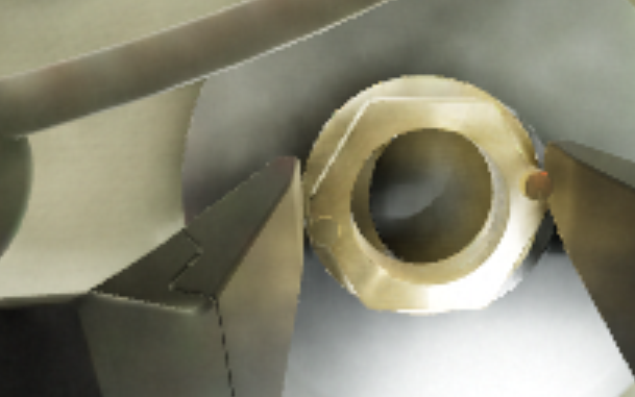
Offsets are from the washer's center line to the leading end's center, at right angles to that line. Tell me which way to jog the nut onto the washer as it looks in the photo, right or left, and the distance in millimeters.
Right, 6.6 millimeters
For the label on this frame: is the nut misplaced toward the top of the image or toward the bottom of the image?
Top
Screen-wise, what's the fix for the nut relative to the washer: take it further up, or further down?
Take it further down on the screen.
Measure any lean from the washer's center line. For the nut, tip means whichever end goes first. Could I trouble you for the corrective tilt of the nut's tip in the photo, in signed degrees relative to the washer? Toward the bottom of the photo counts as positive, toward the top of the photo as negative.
+10°
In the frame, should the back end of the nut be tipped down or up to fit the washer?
up
